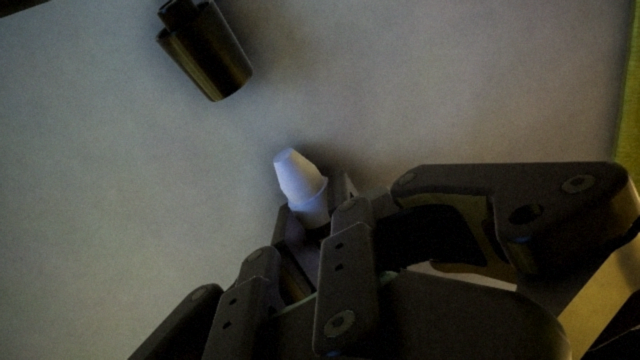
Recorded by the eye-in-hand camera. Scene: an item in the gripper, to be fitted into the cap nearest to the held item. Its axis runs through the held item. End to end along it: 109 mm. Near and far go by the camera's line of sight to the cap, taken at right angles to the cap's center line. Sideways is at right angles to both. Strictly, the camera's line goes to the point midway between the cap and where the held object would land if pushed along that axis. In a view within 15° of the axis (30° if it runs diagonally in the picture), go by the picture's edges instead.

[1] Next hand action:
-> Swing the item's back end 6° away from the camera, pivoting on its leading end. Shift the item 3.2 mm toward the camera. Then push it straight in.

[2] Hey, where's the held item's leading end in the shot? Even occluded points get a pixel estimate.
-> [282, 155]

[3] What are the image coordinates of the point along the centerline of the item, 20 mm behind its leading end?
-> [312, 198]

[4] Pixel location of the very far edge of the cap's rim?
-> [227, 79]

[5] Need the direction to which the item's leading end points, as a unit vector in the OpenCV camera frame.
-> [-0.50, -0.75, -0.43]

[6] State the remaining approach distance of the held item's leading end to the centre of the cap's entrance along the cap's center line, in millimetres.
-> 31.2 mm

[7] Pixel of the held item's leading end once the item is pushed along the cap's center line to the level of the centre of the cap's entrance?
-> [229, 82]
